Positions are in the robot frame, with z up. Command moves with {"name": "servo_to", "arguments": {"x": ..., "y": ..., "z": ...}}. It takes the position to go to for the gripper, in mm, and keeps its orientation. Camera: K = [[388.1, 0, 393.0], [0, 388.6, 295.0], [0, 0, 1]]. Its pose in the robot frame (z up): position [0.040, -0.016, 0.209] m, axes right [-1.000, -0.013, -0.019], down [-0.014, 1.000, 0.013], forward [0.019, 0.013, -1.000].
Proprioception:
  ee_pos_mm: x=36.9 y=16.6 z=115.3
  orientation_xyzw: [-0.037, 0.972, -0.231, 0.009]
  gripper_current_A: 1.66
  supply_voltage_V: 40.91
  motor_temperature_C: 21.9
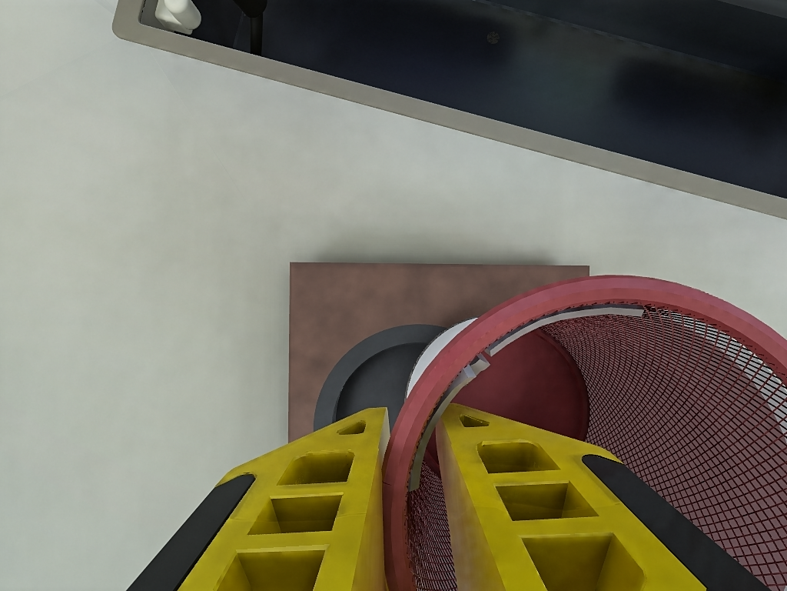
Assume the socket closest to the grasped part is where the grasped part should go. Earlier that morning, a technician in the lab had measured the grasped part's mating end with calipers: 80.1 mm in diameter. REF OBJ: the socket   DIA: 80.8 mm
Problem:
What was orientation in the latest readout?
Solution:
[-0.037, 0.972, -0.231, 0.009]

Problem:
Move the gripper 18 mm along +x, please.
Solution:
{"name": "servo_to", "arguments": {"x": 54.9, "y": 16.6, "z": 115.3}}

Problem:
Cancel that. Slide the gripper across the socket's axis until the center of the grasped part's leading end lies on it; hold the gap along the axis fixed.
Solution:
{"name": "servo_to", "arguments": {"x": 69.8, "y": 30.9, "z": 115.3}}
